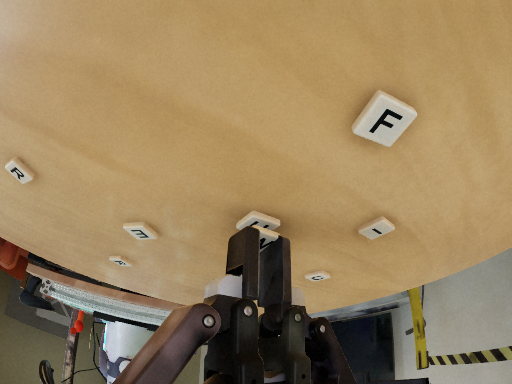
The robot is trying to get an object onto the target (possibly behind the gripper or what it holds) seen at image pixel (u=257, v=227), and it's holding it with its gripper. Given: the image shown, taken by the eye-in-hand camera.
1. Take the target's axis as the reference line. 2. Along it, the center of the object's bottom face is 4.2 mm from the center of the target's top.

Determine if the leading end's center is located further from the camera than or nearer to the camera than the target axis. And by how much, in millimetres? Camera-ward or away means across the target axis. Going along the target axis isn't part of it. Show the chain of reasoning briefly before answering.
Leading end at (257, 237), target at (257, 227)
Gap along the axis ≈ 4.2 mm
Pushed straight on, it lands at (257, 230)
Its miss has a component of 2.9 px further from the camera
Scale that way ≈ 0.81 px/mm
Offset = 2.9 / 0.81 = 3.6 mm
Answer: 3.6 mm further
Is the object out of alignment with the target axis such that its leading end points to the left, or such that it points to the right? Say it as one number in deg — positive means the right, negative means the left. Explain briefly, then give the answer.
Leading end at (257, 237)
10 mm back along its center line: (259, 252)
If it were straight, that would be at (257, 253)
The difference has a component of 2.3 px to the right
At about 1.83 px/mm, that's 2.3 / 1.83 = 1.3 mm
Its rear end leans asin(1.3 / 10) = 7° that way, so its leading end points to the left
Answer: -7
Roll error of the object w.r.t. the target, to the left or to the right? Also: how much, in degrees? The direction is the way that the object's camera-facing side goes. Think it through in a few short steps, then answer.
Across its leading end, its midline runs from (243, 232) to (270, 241)
Matched to the target, that would run from (243, 232) to (270, 240)
So it's rolled about 2° to the right
Answer: 2 deg right
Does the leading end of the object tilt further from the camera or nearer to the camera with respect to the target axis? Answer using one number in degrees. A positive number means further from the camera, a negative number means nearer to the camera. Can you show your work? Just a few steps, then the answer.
Leading end at (257, 237)
10 mm back along its center line: (259, 252)
If it were straight, that would be at (257, 253)
The difference has a component of 1.0 px nearer to the camera
At about 0.68 px/mm, that's 1.0 / 0.68 = 1.5 mm
Its rear end leans asin(1.5 / 10) = 9° that way, so its leading end points further from the camera
Answer: 9
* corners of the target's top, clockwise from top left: (235, 228), (253, 215), (281, 226), (262, 237)
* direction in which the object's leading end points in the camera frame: [-0.09, -0.71, 0.70]
